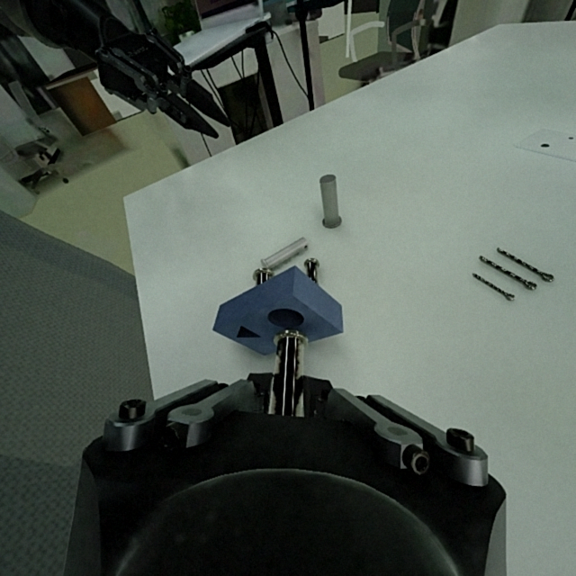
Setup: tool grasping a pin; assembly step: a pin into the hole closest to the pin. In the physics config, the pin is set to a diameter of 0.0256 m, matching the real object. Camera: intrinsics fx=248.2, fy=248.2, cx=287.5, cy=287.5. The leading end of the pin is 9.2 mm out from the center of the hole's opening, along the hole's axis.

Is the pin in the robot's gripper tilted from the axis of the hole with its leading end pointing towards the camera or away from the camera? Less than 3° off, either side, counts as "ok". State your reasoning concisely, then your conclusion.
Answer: If it were straight, the pin would be seen about 64° from end-on
It's seen about 59° from end-on
Its rear end leans 64 - 59 = 5° towards the camera, so its leading end points away from the camera
Answer: Away
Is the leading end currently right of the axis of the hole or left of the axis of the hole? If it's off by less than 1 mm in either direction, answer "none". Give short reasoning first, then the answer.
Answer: Leading end at (291, 338), hole at (285, 318)
Gap along the axis ≈ 9.2 mm
Pushed straight in, it lands at (291, 327)
Its miss has a component of 6.9 px right
Scale that way ≈ 1.31 px/mm
Offset = 6.9 / 1.31 = 5.3 mm
Answer: Right
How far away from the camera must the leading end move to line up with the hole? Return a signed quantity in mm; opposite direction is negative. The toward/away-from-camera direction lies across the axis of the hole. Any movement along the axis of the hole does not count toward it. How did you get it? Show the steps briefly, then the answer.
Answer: Leading end at (291, 338), hole at (285, 318)
Gap along the axis ≈ 9.2 mm
Pushed straight in, it lands at (291, 327)
Its miss has a component of 8.4 px away from the camera
Scale that way ≈ 0.65 px/mm
Offset = 8.4 / 0.65 = 12.9 mm
Answer: -12.9
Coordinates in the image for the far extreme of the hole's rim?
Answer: (285, 327)
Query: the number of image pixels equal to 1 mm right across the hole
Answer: 1.3
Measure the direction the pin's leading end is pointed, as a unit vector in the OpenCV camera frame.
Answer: [0.07, -0.74, 0.67]
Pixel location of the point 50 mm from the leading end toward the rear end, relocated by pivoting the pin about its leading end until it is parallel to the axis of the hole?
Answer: (285, 409)
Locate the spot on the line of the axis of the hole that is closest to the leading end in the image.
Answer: (284, 329)
